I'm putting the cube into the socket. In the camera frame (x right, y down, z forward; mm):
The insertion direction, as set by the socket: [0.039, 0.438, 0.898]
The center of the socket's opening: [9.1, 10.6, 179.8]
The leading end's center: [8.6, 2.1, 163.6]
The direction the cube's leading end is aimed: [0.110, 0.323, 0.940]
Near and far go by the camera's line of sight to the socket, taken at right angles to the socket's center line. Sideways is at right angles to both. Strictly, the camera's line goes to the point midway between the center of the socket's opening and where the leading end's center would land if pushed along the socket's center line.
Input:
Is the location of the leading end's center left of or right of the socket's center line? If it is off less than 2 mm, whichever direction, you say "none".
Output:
none
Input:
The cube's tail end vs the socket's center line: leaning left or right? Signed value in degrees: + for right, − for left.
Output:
-4
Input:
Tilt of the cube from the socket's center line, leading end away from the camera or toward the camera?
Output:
Away
